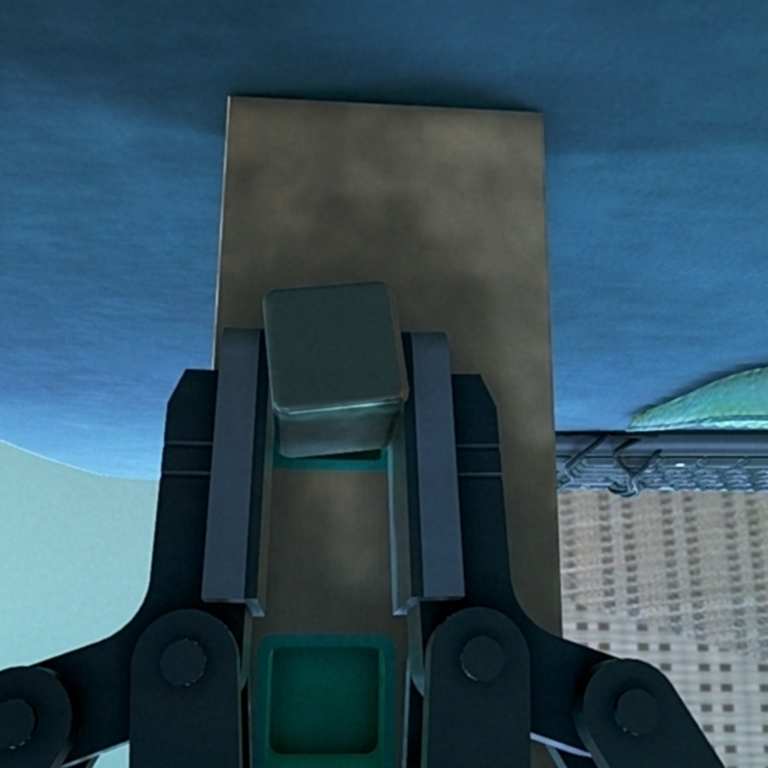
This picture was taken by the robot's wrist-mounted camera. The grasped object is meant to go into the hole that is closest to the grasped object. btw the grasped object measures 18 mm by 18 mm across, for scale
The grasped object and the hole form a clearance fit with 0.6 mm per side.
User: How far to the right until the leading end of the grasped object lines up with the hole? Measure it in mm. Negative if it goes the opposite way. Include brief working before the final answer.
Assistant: Leading end at (330, 400), hole at (333, 405)
Gap along the axis ≈ 14.7 mm
Pushed straight in, it lands at (328, 417)
Its miss has a component of 4.1 px to the left
Scale that way ≈ 5.7 px/mm
Offset = 4.1 / 5.7 = 0.7 mm
Answer: 0.7

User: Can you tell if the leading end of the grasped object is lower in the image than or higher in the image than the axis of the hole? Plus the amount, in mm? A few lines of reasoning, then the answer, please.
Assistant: Leading end at (330, 400), hole at (333, 405)
Gap along the axis ≈ 14.7 mm
Pushed straight in, it lands at (328, 417)
Its miss has a component of 12.2 px toward the bottom of the picture
Scale that way ≈ 5.58 px/mm
Offset = 12.2 / 5.58 = 2.2 mm
Answer: 2.2 mm lower

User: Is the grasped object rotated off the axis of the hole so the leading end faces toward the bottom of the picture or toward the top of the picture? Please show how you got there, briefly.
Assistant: Leading end at (330, 400)
20 mm back along its center line: (334, 351)
If it were straight, that would be at (332, 368)
The difference has a component of 17.6 px toward the top of the picture
At about 7.15 px/mm, that's 17.6 / 7.15 = 2.5 mm
Its tail end leans asin(2.5 / 20) = 7° that way, so its leading end points toward the bottom of the picture
Answer: down

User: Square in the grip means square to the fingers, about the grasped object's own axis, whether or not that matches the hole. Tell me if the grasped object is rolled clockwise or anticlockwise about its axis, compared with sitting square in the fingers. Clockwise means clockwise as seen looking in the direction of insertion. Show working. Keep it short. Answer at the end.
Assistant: Across its leading end, its midline runs from (272, 405) to (386, 394)
Square in the fingers, that would run from (272, 399) to (386, 401)
So it's rolled about 7° anticlockwise
Answer: anticlockwise

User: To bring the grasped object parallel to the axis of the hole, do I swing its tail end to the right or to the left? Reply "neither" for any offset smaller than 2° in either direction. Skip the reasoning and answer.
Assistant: neither

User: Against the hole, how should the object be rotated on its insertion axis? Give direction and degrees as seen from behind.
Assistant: Clockwise 8°
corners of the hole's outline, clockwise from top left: (280, 351), (387, 354), (386, 460), (276, 458)
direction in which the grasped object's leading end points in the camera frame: [-0.09, 0.35, 0.93]
